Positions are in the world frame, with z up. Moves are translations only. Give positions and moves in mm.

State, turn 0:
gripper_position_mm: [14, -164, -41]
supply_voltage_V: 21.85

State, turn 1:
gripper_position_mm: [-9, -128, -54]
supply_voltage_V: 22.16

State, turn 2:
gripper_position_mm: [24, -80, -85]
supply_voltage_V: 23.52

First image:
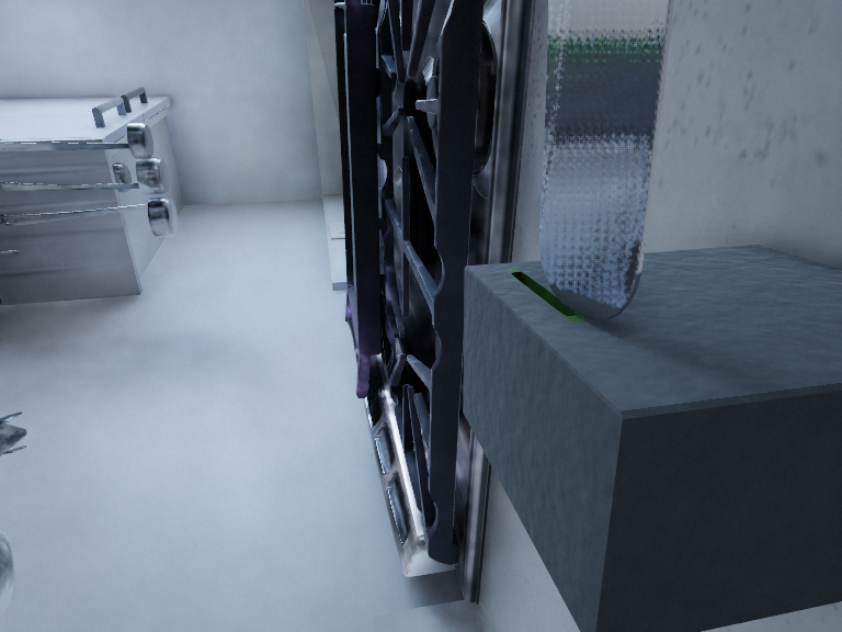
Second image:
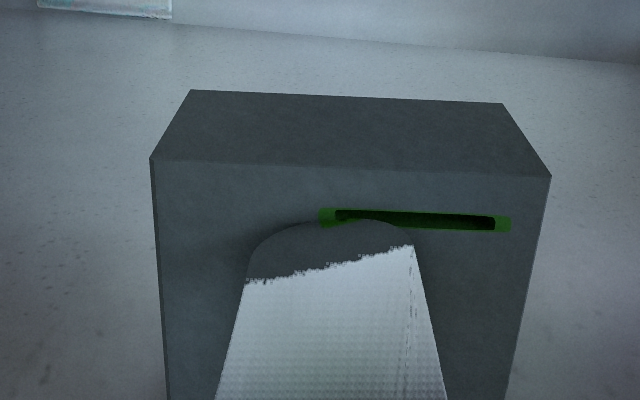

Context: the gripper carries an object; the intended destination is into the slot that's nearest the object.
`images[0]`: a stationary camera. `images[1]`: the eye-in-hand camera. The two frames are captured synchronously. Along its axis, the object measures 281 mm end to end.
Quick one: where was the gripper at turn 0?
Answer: [14, -164, -41]
